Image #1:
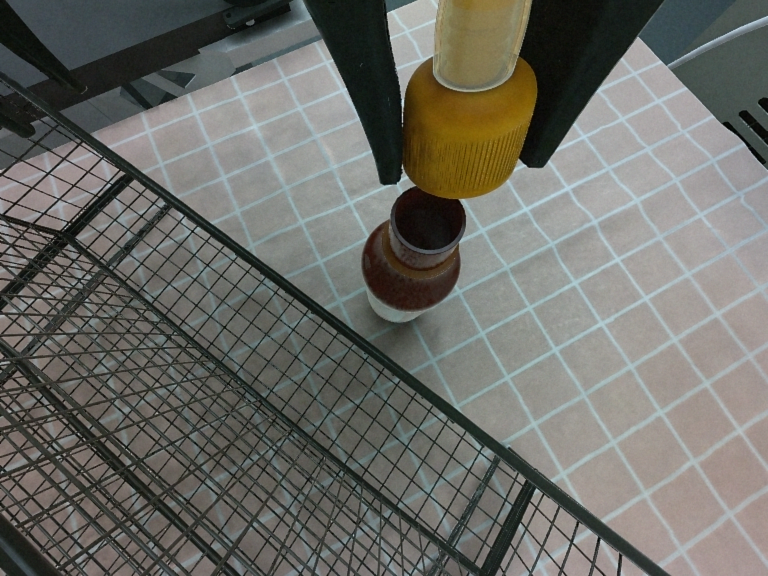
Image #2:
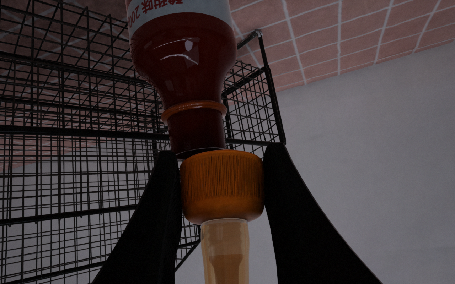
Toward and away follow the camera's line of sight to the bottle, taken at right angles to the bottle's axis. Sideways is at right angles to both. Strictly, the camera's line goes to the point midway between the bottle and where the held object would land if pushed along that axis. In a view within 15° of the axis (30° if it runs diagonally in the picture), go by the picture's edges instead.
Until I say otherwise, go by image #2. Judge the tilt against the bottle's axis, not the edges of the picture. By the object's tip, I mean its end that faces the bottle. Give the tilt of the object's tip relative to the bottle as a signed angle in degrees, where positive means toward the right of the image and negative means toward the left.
+5°

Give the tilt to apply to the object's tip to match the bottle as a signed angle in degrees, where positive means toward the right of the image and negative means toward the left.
-5°

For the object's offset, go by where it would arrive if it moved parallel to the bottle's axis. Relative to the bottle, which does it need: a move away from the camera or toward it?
away

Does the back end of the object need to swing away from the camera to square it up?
Yes

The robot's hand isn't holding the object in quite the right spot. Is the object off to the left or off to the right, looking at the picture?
It's off to the right.

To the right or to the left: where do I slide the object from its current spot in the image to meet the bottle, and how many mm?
To the left, 8.4 mm
